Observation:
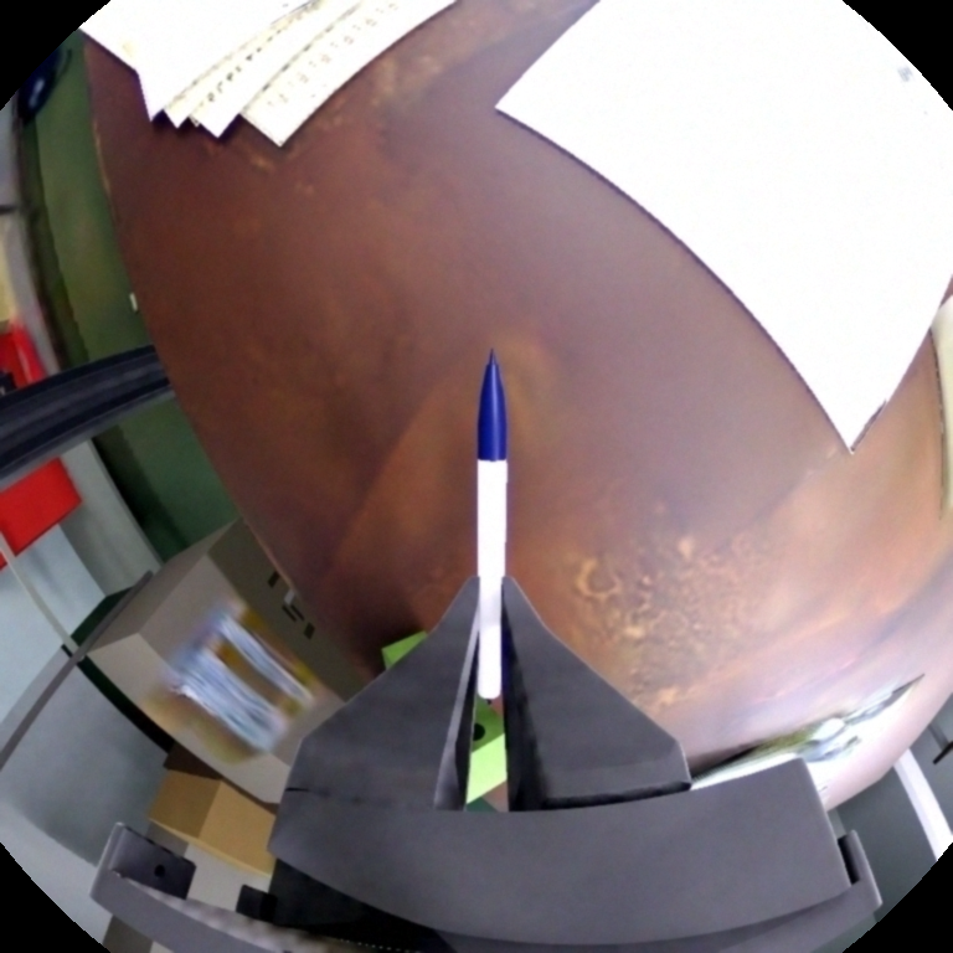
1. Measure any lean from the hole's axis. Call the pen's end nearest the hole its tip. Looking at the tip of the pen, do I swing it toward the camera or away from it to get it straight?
Away
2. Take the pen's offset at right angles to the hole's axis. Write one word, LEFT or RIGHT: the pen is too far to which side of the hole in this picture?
RIGHT
